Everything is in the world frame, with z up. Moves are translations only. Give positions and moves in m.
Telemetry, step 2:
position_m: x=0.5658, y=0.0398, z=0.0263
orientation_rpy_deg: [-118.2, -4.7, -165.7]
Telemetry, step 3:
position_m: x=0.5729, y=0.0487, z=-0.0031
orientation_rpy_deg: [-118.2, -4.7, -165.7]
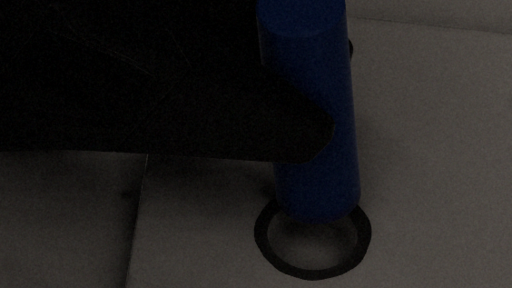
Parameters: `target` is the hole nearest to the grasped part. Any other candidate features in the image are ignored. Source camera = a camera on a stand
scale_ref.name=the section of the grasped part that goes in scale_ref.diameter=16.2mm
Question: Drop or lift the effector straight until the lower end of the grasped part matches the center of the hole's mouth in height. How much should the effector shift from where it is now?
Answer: x=0.0000, y=0.0000, z=-0.0025
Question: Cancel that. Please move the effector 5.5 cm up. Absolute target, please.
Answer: x=0.5729, y=0.0487, z=0.0519
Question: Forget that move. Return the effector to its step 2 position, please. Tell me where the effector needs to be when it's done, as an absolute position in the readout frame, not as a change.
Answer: x=0.5658, y=0.0398, z=0.0263
